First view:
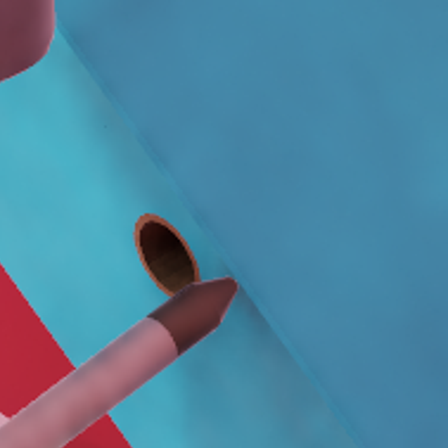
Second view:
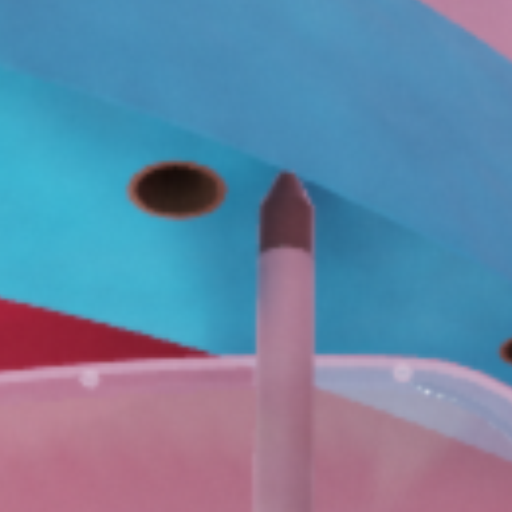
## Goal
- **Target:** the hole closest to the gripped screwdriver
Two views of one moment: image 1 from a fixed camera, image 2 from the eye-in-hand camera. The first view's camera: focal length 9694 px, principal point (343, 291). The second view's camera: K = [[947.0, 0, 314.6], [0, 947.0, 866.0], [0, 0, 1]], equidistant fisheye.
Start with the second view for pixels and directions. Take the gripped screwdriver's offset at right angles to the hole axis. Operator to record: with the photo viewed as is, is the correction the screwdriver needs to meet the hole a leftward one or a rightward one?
Leftward

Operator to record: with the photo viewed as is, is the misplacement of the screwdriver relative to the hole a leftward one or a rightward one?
Rightward

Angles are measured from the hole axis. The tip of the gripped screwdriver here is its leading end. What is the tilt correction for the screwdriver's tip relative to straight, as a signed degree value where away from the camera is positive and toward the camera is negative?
+7°

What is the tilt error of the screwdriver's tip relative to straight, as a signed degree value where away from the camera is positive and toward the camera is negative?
-7°

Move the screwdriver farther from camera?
Yes

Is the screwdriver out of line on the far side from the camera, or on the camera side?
On the camera side, 3.7 mm.
